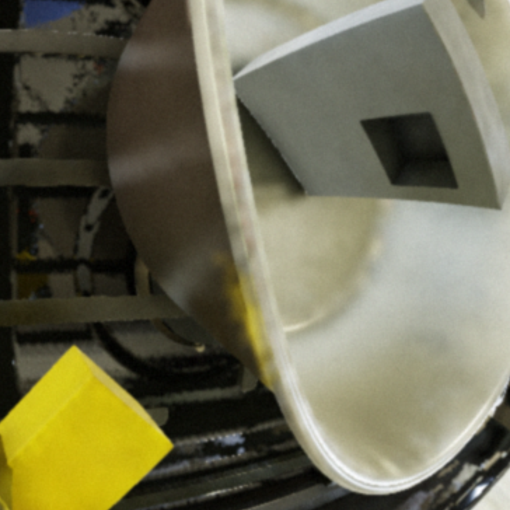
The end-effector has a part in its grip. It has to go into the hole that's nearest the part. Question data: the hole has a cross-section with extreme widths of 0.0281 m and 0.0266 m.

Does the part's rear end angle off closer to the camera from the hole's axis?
yes
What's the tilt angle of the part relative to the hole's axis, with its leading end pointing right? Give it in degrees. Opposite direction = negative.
-0.6
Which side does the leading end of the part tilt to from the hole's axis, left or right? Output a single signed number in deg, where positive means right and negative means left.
-0.6
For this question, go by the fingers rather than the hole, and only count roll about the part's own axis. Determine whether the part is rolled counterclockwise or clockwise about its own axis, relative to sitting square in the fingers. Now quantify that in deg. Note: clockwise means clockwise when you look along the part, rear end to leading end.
clockwise, 4.2 deg
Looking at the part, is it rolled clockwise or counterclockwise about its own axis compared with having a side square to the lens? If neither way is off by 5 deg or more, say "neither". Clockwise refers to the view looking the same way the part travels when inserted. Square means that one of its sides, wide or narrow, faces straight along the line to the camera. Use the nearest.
clockwise
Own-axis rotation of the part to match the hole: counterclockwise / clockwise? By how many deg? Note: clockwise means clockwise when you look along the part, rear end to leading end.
clockwise, 4.2 deg
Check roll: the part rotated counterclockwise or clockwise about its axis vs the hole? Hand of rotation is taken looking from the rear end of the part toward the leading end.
counterclockwise
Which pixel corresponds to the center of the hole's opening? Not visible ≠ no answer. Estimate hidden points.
(409, 152)
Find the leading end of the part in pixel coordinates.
(120, 391)
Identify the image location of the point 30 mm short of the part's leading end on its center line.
(37, 475)
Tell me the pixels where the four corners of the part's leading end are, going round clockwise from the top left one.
(73, 343), (138, 402), (175, 446), (94, 376)
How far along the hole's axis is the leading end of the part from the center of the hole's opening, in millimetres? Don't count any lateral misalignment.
112.3 mm
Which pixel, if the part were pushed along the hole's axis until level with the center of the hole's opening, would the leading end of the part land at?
(364, 111)
